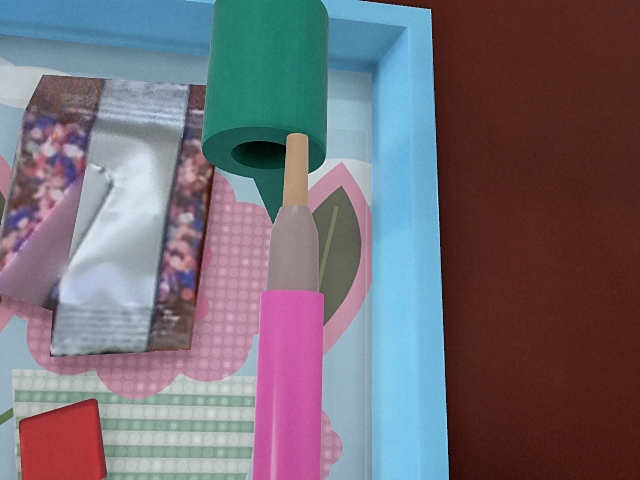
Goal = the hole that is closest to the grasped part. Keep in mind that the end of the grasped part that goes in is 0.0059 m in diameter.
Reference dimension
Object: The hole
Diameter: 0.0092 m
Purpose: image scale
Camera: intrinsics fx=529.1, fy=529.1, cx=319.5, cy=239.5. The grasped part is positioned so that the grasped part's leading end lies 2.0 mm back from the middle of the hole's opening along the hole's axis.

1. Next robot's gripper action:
Swing the grasped part's back end 3 deg closer to the camera, pivoting on its leading end. Shift the grasped part 4 mm left and 10 mm farther from the camera. Then slide it straight in.
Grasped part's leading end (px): [297, 137]
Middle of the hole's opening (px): [264, 156]
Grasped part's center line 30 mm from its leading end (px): [288, 395]
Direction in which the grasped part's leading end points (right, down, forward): [0.02, -0.98, 0.22]
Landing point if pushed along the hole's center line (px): [298, 122]
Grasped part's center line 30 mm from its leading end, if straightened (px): [288, 395]
